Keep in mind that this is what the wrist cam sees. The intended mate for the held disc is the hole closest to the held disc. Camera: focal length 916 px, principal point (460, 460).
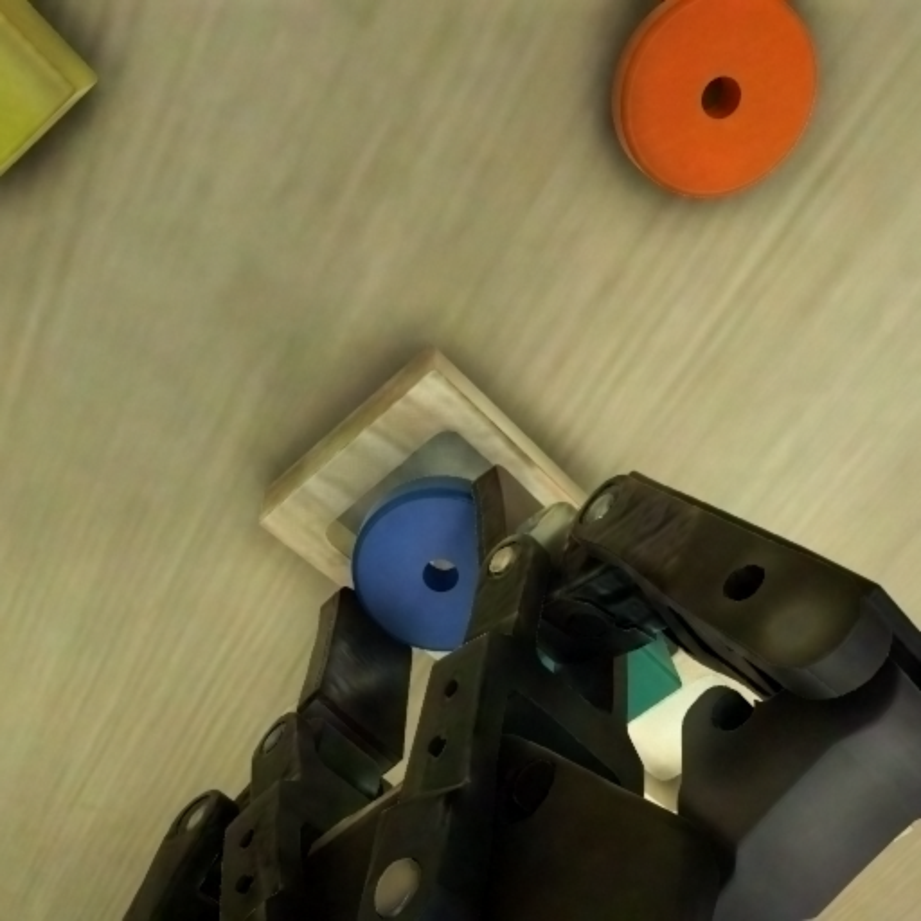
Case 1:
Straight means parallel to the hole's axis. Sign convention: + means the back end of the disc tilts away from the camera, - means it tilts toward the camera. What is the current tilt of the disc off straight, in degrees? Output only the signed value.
-10

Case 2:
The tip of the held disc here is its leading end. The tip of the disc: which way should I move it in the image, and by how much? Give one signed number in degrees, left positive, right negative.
7°

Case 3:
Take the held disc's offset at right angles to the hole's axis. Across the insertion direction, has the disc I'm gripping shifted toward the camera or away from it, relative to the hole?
It has shifted toward the camera.

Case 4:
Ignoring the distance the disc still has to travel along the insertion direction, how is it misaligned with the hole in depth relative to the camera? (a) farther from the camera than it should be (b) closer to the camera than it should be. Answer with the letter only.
b
